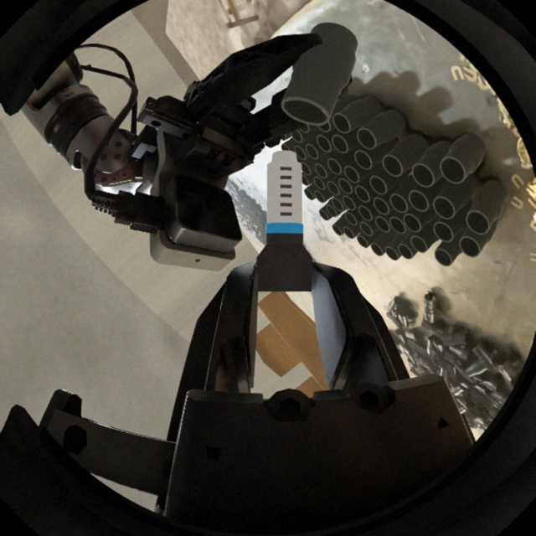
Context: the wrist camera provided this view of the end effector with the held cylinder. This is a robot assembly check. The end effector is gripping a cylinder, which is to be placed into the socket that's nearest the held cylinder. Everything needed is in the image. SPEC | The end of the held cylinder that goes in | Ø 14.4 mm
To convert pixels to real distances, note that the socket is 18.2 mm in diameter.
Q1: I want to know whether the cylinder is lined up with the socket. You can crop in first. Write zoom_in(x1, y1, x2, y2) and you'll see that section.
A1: zoom_in(140, 50, 410, 320)
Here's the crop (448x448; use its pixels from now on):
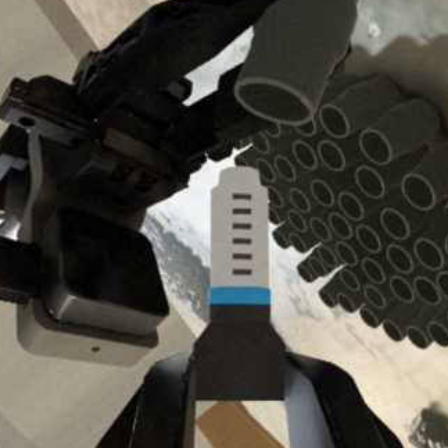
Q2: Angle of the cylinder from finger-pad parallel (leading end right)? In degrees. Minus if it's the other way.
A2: 0.0
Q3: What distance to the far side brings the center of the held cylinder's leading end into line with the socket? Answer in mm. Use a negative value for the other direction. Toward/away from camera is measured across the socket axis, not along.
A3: -8.3
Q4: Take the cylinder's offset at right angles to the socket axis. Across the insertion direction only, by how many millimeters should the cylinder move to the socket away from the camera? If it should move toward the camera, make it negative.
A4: -8.3 mm
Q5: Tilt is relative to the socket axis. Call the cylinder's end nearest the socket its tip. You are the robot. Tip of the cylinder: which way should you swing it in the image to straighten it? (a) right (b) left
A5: a
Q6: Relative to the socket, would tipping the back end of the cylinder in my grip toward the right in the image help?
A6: No
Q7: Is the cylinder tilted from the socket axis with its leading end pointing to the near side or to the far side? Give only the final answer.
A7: far side
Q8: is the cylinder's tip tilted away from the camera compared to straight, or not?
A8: yes
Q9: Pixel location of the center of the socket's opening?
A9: [273, 104]
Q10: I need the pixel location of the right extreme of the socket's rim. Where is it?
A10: [308, 117]
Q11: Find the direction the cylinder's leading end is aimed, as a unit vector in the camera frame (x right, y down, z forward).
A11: [0.00, -0.99, -0.13]
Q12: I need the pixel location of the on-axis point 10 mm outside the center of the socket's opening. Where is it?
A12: [260, 137]
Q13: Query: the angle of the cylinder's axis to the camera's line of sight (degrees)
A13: 70.7
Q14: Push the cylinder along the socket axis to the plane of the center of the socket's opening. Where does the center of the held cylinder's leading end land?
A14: [261, 115]
